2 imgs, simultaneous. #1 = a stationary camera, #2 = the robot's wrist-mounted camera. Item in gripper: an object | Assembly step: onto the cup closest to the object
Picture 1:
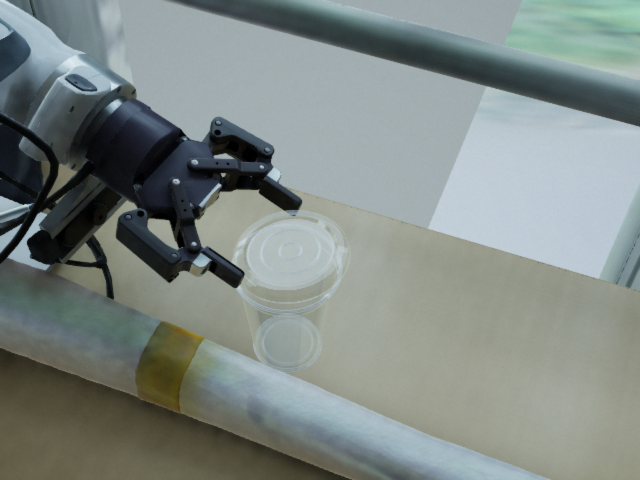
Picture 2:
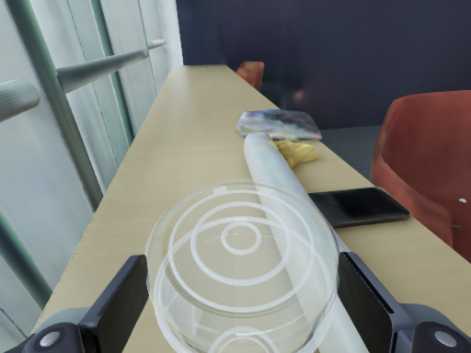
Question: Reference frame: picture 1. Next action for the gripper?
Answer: Tilt the object's rear end 6.1° to the right and 3.9° toward the viewer, pivoting on its leading end. Shift the object 4 mm to the left and 2 mm away from the viewer. Then guide it straight on.
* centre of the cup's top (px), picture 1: (286, 266)
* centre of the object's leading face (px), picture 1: (291, 257)
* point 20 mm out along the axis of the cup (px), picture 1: (286, 251)
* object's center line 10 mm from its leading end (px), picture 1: (290, 249)
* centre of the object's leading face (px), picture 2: (241, 246)
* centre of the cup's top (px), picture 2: (243, 271)
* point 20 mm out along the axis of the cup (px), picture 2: (242, 244)
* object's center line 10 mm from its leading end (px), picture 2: (241, 234)
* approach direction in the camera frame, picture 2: [0.02, 0.86, 0.51]
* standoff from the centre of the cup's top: 14 mm
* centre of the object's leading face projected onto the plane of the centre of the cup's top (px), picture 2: (241, 264)
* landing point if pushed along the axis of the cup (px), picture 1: (291, 267)

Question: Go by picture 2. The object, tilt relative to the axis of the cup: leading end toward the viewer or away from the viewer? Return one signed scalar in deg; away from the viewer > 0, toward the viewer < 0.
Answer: +7.2

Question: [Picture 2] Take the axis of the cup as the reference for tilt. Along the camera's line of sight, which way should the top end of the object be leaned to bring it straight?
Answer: Away from the camera
